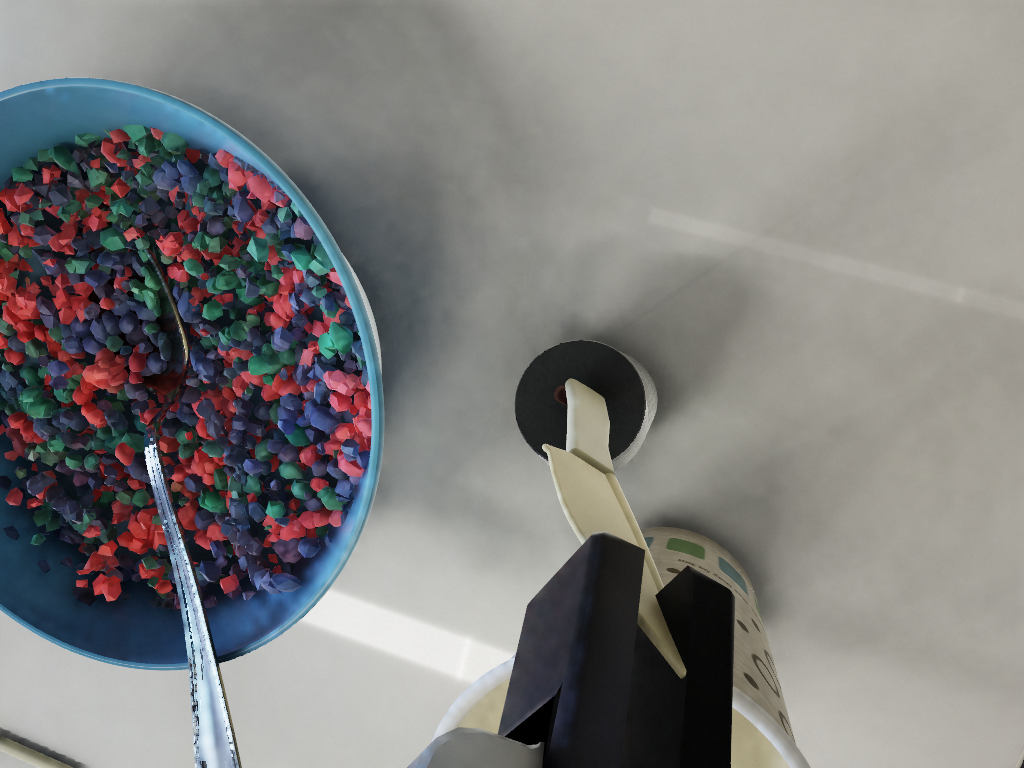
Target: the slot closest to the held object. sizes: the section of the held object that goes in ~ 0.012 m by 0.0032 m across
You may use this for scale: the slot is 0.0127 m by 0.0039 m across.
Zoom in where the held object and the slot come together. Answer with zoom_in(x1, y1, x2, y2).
zoom_in(520, 300, 670, 450)
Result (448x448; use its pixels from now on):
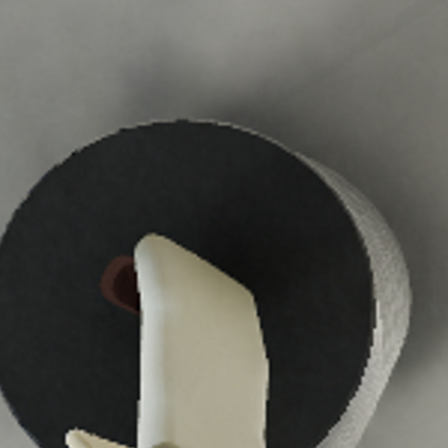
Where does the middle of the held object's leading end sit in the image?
(192, 271)
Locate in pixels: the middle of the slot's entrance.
(176, 306)
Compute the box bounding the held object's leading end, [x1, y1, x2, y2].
[144, 236, 241, 306]
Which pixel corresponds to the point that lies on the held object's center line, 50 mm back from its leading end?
(229, 404)
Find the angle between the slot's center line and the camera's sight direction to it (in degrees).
14°
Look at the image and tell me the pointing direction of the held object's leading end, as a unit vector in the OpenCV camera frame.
[0.03, -0.18, 0.98]
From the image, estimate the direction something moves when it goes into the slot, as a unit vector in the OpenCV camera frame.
[0.18, 0.23, 0.96]
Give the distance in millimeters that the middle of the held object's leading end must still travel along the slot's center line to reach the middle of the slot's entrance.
Unclear when looking along the axis: probably 0 to 11 mm. A look from the side would settle it.
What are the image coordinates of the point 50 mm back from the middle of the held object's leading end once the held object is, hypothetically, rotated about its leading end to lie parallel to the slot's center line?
(123, 116)
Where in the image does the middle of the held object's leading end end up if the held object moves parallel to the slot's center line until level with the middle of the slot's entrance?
(194, 275)
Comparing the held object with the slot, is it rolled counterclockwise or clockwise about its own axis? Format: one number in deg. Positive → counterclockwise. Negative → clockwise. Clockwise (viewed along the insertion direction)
-6
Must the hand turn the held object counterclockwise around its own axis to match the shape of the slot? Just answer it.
Yes
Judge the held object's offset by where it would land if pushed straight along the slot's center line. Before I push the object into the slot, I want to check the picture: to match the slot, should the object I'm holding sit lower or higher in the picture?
lower
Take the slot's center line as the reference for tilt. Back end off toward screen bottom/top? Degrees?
Toward screen bottom, 24°
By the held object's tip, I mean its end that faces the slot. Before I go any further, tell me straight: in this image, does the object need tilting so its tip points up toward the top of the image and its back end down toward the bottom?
No
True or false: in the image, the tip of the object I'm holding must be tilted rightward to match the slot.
True
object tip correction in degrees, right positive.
8
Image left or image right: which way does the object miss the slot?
Image right
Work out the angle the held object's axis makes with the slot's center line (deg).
26°
